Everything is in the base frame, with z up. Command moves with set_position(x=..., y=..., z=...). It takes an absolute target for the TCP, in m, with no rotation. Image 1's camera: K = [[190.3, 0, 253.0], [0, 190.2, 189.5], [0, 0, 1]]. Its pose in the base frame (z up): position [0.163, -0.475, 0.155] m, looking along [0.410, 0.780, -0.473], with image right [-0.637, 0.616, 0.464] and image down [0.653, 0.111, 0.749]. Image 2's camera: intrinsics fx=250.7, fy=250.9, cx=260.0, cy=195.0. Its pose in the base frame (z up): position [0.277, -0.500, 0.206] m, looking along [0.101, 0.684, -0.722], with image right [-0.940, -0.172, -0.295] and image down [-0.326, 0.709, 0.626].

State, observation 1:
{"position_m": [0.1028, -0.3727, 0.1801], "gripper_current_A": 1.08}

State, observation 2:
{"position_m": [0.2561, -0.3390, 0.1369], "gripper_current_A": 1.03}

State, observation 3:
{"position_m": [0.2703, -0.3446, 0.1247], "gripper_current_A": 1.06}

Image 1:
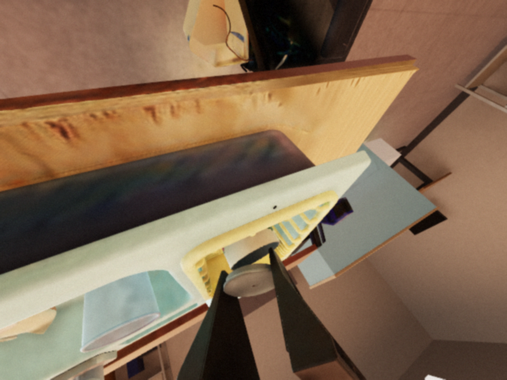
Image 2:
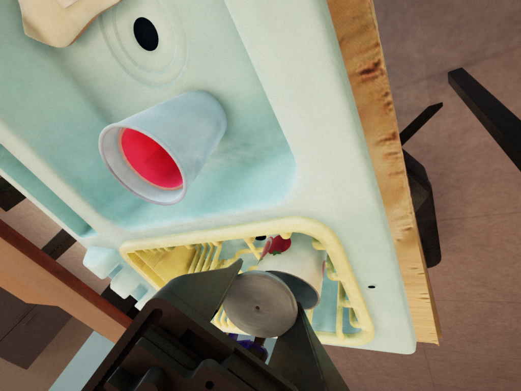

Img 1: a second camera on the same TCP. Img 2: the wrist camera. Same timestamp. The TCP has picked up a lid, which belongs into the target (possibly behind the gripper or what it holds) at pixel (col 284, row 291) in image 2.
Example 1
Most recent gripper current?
1.06 A
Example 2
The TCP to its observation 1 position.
set_position(x=0.1028, y=-0.3727, z=0.1801)
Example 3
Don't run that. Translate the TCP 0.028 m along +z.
set_position(x=0.2703, y=-0.3446, z=0.1527)
